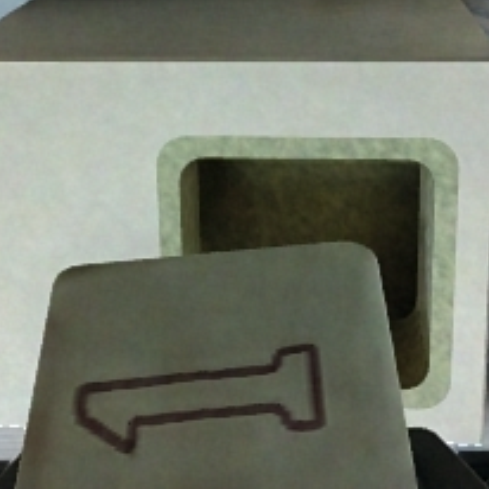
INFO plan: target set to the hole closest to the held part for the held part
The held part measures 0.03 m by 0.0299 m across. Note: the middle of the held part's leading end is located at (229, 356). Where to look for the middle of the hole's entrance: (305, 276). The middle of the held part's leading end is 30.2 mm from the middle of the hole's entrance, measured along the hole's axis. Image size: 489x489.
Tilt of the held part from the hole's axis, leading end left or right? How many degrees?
Left, 7 deg
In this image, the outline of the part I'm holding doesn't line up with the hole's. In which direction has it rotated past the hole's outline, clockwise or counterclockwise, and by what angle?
Counterclockwise, 5°.
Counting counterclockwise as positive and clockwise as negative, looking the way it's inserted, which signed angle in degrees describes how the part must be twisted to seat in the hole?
-5°
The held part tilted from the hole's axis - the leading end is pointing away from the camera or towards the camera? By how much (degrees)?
Towards, 20 deg
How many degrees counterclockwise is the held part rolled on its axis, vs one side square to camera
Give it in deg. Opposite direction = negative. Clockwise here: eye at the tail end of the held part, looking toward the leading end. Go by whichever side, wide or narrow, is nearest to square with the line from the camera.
6
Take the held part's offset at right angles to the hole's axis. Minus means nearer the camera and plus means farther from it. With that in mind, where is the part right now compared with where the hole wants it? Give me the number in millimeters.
-5.8 mm
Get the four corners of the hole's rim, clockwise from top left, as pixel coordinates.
(178, 157), (436, 159), (428, 390), (186, 382)
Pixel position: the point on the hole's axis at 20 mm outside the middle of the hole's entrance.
(302, 360)
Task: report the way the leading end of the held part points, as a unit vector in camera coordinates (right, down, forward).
[-0.01, -0.58, 0.81]
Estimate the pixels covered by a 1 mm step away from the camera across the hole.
7.0
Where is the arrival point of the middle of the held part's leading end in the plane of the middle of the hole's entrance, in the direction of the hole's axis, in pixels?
(251, 228)
